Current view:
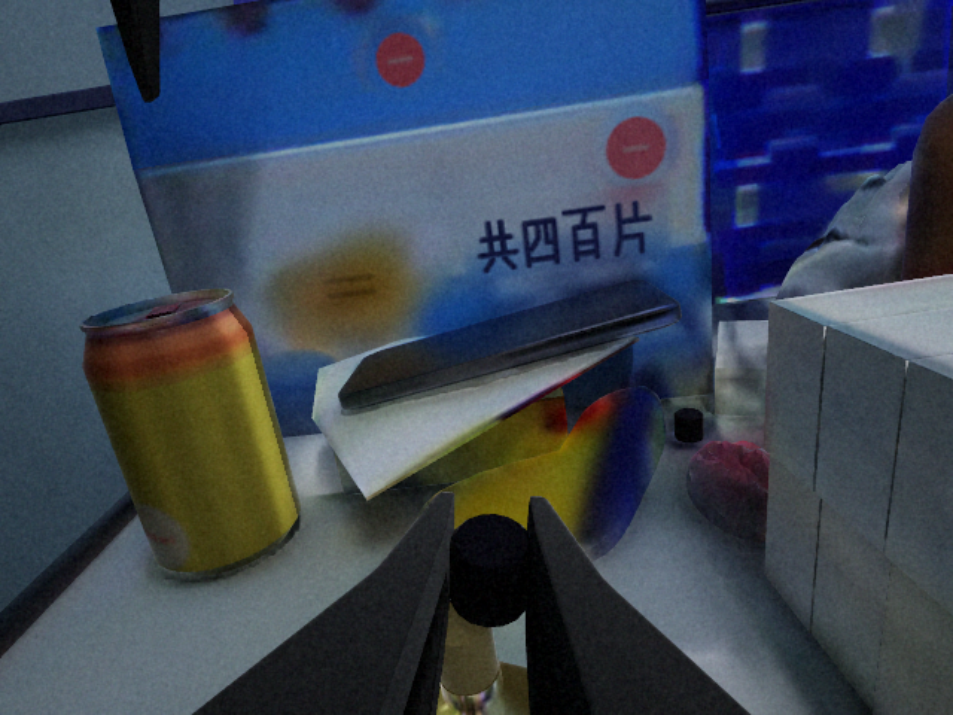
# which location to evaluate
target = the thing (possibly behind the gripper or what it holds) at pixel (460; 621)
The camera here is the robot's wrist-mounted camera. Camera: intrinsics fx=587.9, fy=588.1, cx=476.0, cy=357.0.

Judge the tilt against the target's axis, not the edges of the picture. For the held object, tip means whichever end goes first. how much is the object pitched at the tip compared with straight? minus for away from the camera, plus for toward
-9.1°
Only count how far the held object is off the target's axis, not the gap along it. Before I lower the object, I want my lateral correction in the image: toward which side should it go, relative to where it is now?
The left.
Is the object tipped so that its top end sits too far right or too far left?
right
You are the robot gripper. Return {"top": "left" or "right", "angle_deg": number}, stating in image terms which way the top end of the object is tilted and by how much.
{"top": "right", "angle_deg": 8.3}
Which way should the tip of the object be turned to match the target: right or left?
Right
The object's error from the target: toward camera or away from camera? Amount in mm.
Away from camera, 2 mm.
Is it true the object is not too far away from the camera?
No
